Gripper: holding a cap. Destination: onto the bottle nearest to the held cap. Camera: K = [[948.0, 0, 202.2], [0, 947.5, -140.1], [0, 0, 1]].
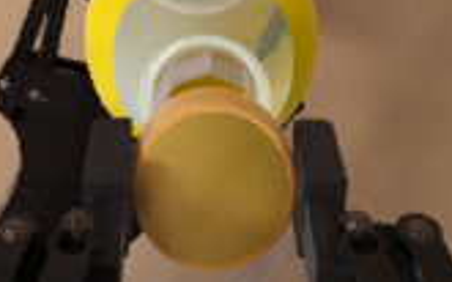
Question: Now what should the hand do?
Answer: Tilt the cap's back end 12.3° away from the viewer, pivoting on its leading end. Move the cap 2.7 mm away from the viewer. Then guide it straight on.
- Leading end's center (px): (211, 166)
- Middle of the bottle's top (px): (206, 122)
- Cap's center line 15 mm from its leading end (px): (214, 186)
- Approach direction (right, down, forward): [-0.02, -0.13, 0.99]
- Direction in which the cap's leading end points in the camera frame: [-0.03, 0.08, 1.00]
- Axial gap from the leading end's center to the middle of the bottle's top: 27.9 mm
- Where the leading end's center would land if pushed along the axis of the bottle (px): (207, 111)
